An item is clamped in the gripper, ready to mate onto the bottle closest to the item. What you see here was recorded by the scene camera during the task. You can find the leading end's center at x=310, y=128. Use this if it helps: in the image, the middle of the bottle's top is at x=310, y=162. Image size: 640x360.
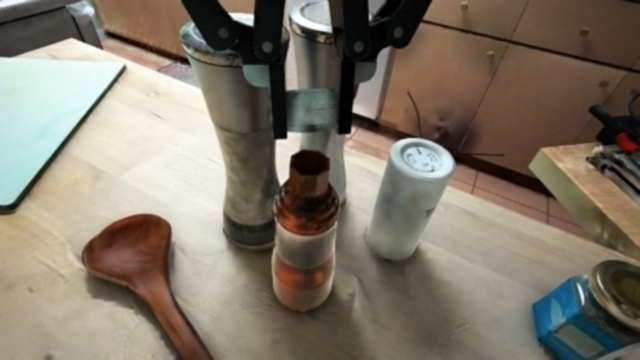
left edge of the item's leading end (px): x=283, y=129
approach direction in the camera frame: [-0.07, 0.70, 0.71]
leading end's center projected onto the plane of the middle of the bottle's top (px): x=308, y=157
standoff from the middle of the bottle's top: 20.6 mm

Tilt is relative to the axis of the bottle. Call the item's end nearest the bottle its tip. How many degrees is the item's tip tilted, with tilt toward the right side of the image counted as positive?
5.7°

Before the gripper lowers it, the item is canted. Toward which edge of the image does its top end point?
Left

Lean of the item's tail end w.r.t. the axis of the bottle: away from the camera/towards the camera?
away

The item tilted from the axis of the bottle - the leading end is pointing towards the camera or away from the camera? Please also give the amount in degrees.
towards, 27.8 degrees

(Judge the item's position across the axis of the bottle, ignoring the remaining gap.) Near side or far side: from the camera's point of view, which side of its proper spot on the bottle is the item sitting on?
Far side

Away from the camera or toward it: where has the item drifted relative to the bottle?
Away from it
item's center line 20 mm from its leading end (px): x=309, y=90
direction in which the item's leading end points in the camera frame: [0.02, 0.95, 0.30]
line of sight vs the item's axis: 81.7 degrees
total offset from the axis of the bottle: 4.4 mm
